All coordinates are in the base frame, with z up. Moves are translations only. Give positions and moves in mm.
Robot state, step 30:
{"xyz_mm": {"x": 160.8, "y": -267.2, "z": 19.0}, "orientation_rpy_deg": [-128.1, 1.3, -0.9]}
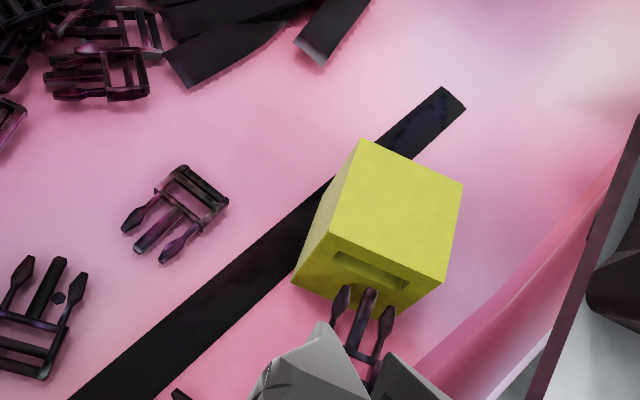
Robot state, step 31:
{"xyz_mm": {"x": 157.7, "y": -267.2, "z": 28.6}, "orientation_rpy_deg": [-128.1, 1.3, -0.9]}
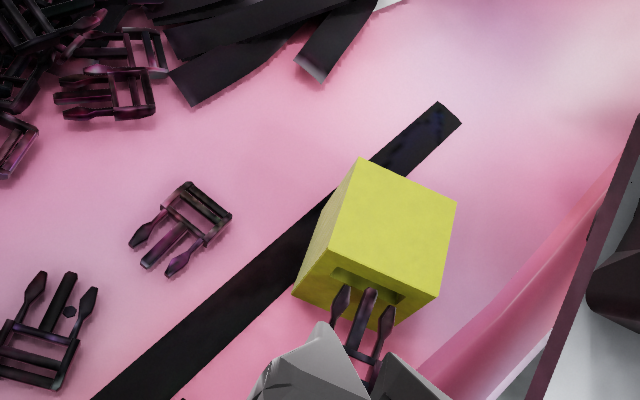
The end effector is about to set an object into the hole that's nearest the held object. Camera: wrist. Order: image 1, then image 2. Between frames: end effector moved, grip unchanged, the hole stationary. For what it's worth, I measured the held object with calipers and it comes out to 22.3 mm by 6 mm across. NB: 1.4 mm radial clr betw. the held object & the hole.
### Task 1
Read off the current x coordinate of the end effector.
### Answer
157.7
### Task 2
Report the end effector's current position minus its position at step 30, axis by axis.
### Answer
{"x": -3.1, "y": 0.0, "z": 9.6}
